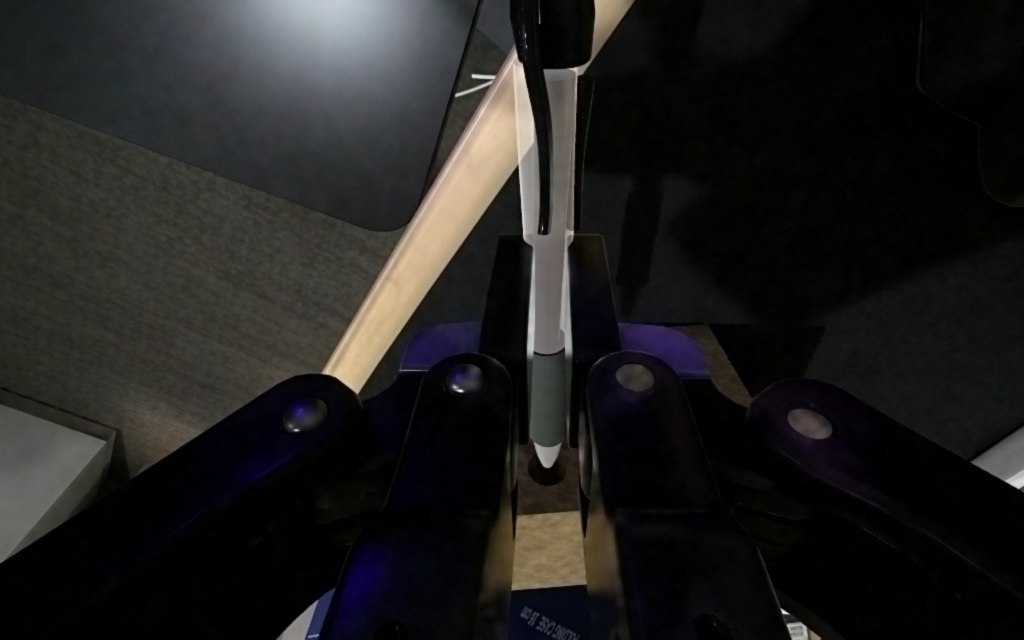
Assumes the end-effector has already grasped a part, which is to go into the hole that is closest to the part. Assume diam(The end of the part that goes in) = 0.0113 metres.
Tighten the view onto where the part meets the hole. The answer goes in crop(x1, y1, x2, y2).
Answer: crop(460, 380, 600, 520)
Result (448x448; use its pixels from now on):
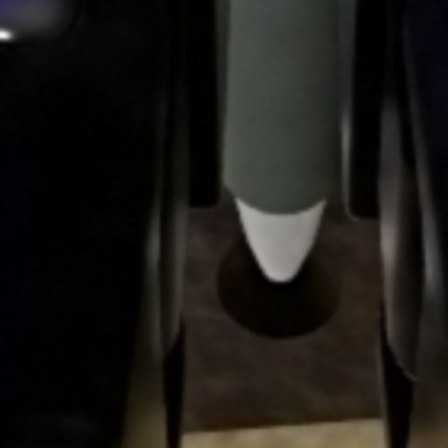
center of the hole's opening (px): (279, 281)
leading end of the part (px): (280, 264)
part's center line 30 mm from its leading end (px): (281, 78)
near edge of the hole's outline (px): (279, 339)
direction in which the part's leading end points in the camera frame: [0.05, 0.73, 0.68]
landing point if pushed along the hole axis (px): (280, 279)

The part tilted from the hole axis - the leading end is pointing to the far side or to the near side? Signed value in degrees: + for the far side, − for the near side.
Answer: 4
